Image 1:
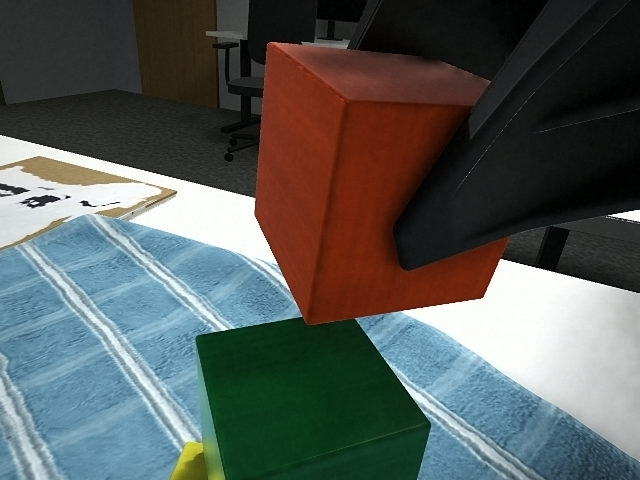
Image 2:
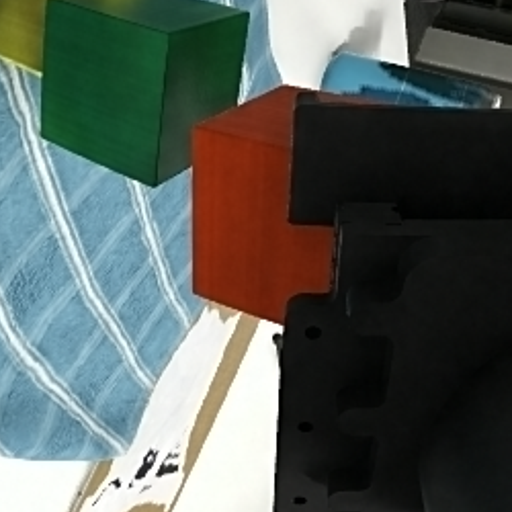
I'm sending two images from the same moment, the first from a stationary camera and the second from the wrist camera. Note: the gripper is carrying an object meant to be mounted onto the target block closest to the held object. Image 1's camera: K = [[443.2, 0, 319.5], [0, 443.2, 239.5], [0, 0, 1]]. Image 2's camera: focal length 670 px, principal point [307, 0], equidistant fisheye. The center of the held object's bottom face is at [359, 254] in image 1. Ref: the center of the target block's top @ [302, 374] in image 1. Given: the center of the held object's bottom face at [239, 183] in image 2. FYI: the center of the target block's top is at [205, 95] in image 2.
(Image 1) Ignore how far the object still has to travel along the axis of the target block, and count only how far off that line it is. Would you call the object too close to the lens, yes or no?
No
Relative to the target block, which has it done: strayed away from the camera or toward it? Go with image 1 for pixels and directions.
away
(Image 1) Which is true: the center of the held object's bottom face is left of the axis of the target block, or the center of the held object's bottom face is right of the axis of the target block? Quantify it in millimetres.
12 mm right
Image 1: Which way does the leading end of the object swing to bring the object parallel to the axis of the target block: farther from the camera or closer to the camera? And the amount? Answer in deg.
4° closer
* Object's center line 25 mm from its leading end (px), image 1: [378, 174]
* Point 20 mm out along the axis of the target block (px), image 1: [307, 314]
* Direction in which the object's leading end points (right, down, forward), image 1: [-0.14, 0.84, 0.52]
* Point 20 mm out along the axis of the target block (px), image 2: [260, 112]
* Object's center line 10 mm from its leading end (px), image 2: [269, 192]
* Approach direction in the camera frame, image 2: [-0.91, -0.21, 0.36]
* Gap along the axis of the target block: 26 mm
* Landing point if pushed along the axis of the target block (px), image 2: [165, 156]
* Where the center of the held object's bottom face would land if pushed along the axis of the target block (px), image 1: [350, 327]
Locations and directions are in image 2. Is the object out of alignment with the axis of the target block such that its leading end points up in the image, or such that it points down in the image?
Down
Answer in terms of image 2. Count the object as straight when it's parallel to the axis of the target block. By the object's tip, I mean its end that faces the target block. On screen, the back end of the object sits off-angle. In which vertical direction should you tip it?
Down
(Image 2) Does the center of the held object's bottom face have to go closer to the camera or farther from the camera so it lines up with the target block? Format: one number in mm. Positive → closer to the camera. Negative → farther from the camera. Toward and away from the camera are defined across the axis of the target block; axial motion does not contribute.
-12
